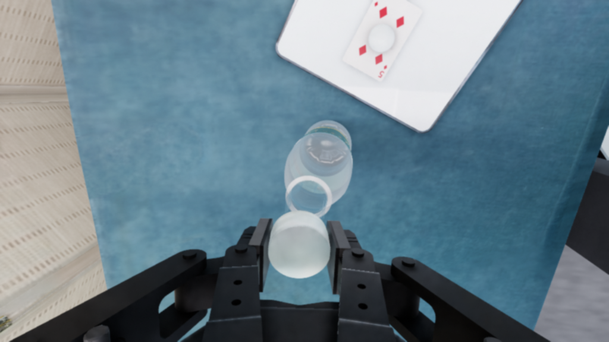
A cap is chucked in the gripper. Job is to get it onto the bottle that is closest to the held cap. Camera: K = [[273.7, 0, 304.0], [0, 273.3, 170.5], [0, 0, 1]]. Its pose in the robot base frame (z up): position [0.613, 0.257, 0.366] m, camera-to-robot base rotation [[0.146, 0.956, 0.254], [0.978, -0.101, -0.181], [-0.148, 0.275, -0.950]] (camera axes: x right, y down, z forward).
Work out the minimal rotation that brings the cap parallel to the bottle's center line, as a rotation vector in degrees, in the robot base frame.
[9, -5, 0]
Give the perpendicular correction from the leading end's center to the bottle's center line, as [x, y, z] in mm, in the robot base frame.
[-7.7, 1.5, 0.0]
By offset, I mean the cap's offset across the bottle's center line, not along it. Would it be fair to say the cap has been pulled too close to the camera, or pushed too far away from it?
pushed
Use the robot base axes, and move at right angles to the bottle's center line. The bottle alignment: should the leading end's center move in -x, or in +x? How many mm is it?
-x, 7.7 mm
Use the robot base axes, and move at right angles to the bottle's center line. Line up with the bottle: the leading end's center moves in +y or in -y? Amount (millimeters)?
+y, 1.5 mm
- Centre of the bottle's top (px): (304,208)
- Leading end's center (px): (299,235)
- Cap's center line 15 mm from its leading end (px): (299,251)
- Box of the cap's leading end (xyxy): [271, 210, 327, 258]
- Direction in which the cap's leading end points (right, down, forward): [-0.01, -0.33, 0.94]
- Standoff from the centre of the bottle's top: 17.8 mm
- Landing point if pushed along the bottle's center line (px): (304,220)
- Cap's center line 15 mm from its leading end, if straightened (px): (294,249)
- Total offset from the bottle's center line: 7.8 mm
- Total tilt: 10°
